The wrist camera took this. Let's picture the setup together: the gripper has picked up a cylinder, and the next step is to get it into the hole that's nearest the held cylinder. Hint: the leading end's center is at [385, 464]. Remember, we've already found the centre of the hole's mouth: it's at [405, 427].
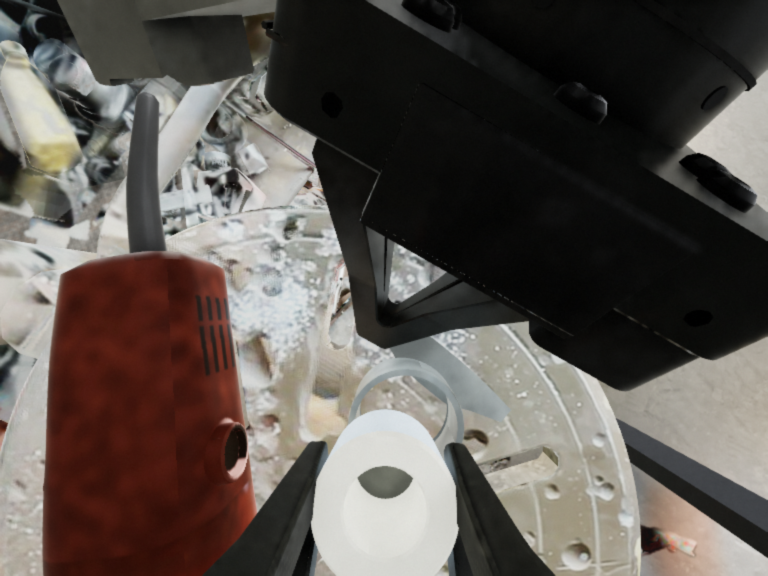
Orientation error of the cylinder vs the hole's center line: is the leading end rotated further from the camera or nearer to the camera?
further

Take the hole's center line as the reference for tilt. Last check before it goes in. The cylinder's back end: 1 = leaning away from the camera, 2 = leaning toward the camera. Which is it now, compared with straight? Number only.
2

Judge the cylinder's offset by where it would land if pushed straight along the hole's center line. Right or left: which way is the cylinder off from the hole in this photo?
It's off to the left.

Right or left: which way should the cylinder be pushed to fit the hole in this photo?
It should be pushed to the right.

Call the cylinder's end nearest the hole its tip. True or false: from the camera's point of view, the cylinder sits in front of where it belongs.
False

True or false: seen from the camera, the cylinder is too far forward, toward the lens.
False

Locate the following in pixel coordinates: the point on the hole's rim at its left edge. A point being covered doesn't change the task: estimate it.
[354, 428]

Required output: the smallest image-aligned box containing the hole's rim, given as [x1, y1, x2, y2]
[354, 375, 457, 479]

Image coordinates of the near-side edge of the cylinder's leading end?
[383, 408]

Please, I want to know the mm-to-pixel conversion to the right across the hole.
2.9

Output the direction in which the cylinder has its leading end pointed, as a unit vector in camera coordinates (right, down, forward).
[0.01, 0.18, 0.98]

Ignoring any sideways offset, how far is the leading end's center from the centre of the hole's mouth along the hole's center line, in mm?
5.6 mm

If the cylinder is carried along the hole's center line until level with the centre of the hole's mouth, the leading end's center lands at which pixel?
[385, 456]

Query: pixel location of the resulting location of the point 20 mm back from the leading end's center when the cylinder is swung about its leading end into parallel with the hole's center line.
[383, 502]
